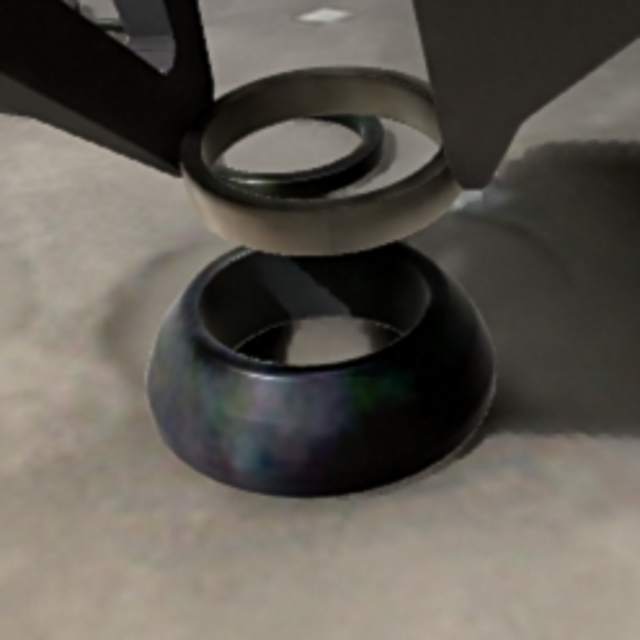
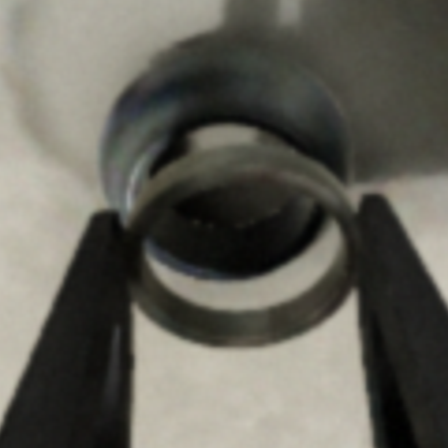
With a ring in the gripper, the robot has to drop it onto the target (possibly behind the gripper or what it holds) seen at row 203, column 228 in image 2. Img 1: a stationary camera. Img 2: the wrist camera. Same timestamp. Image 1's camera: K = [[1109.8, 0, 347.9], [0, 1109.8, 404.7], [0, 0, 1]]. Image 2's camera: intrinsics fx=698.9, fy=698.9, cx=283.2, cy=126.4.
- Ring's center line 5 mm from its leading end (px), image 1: (323, 138)
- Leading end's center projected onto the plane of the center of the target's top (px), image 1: (335, 279)
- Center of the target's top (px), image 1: (313, 293)
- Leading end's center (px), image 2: (242, 239)
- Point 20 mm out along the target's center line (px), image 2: (230, 278)
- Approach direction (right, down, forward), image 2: [-0.09, -0.46, 0.88]
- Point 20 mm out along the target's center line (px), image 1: (300, 154)

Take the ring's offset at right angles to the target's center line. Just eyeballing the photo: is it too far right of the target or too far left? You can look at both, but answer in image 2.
It's too far right.

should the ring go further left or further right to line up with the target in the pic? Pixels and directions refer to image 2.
further left

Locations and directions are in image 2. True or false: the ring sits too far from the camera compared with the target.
False
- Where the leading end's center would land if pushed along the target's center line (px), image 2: (239, 184)
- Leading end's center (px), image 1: (326, 174)

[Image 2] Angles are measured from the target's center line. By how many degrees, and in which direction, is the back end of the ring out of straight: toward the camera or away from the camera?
4.0°, away from the camera

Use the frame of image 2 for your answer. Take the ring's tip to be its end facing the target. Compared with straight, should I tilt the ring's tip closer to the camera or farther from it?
Farther from the camera.
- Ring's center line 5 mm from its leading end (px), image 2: (244, 261)

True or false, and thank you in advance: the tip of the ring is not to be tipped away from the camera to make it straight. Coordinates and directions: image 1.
True

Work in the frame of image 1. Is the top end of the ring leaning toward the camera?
Yes
